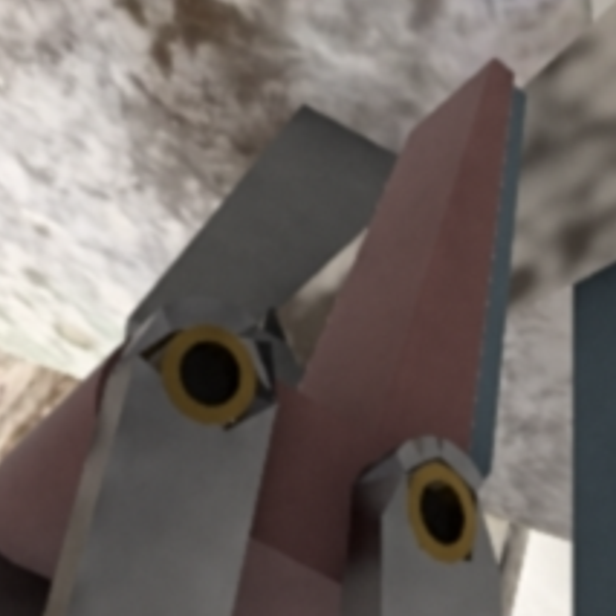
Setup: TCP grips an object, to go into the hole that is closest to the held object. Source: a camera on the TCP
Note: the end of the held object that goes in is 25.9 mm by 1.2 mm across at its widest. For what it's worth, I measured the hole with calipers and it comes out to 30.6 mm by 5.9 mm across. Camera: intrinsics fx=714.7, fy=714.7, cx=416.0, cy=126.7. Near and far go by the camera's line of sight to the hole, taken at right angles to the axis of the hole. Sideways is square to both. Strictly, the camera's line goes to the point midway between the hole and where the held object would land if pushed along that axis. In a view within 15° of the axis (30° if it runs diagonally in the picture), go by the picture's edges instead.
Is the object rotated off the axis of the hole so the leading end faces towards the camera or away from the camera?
towards

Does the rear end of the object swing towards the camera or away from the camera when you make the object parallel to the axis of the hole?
towards

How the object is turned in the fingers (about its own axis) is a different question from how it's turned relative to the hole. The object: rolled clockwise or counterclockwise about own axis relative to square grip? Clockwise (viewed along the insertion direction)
clockwise

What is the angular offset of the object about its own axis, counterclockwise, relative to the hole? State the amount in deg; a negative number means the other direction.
-14

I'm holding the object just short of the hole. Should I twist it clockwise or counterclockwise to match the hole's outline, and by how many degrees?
Counterclockwise, 14 degrees.

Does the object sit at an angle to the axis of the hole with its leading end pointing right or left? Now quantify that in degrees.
left, 18 deg

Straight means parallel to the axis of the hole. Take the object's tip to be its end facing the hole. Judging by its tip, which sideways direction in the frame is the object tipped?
Left

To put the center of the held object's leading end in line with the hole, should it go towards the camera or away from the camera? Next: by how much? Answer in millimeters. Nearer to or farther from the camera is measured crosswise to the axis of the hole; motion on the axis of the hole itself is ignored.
away, 6.8 mm

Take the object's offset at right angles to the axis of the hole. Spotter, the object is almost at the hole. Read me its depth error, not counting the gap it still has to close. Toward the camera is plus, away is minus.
+6.8 mm

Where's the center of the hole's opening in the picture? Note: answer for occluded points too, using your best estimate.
(323, 349)

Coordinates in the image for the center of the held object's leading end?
(300, 364)

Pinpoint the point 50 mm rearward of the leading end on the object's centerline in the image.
(454, 256)

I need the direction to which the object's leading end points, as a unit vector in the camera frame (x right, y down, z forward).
[-0.63, 0.56, 0.53]

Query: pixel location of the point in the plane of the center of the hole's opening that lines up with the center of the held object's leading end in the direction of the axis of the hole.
(297, 369)

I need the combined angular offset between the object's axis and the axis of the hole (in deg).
21 deg
